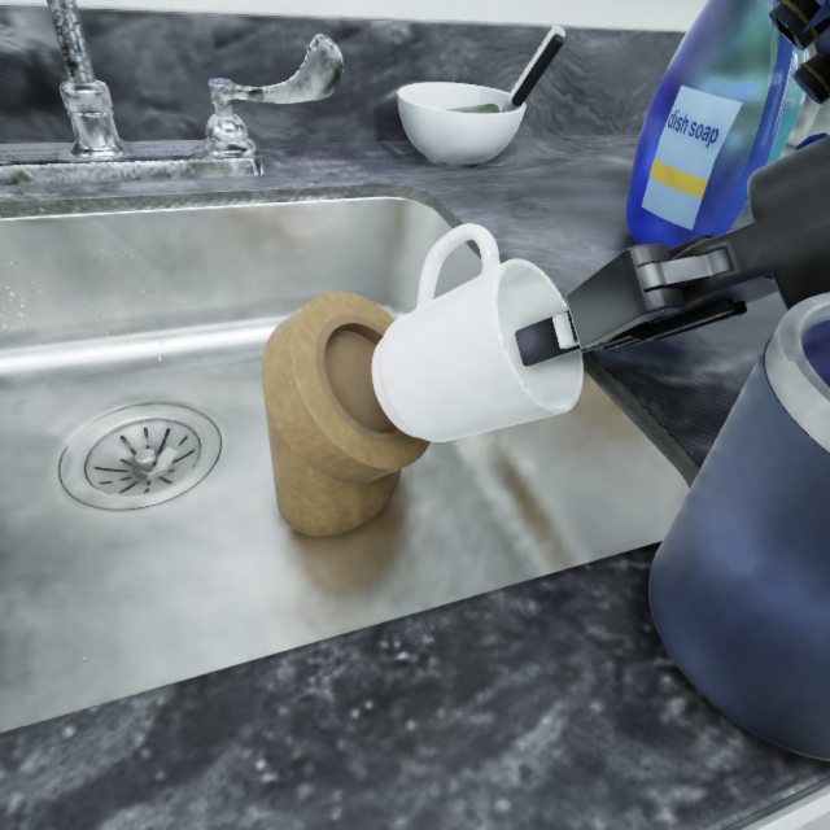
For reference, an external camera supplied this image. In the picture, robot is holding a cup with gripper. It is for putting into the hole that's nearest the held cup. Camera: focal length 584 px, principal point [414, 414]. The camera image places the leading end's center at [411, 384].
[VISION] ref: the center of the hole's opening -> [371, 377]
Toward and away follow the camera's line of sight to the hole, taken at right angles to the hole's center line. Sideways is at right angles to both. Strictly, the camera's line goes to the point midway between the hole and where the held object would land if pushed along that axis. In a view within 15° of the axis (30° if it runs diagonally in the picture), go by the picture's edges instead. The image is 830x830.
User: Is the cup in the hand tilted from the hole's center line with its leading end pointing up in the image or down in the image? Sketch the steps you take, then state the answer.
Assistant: Leading end at [411, 384]
50 mm back along its center line: [478, 359]
If it were straight, that would be at [477, 349]
The difference has a component of 8.8 px down in the image
At about 1.87 px/mm, that's 8.8 / 1.87 = 4.7 mm
Its tail end leans asin(4.7 / 50) = 5° that way, so its leading end points up in the image
Answer: up

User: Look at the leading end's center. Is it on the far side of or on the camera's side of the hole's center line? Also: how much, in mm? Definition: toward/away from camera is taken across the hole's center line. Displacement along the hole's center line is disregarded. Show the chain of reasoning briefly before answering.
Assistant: Leading end at [411, 384], hole at [371, 377]
Gap along the axis ≈ 32.6 mm
Pushed straight in, it lands at [374, 403]
Its miss has a component of 10.3 px towards the camera
Scale that way ≈ 1.03 px/mm
Offset = 10.3 / 1.03 = 10.0 mm
Answer: camera's side, 10.0 mm

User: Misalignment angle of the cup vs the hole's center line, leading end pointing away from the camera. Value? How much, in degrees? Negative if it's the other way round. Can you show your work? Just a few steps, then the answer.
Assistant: If it were straight, the cup would be seen about 53° from end-on
It's seen about 50° from end-on
Its tail end leans 53 - 50 = 3° towards the camera, so its leading end points away from the camera
Answer: 3

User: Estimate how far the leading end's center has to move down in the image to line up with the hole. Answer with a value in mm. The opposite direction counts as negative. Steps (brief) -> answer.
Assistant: Leading end at [411, 384], hole at [371, 377]
Gap along the axis ≈ 32.6 mm
Pushed straight in, it lands at [374, 403]
Its miss has a component of 24.6 px down in the image
Scale that way ≈ 1.59 px/mm
Offset = 24.6 / 1.59 = 15.5 mm
Answer: -15.5
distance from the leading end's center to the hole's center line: 18.4 mm
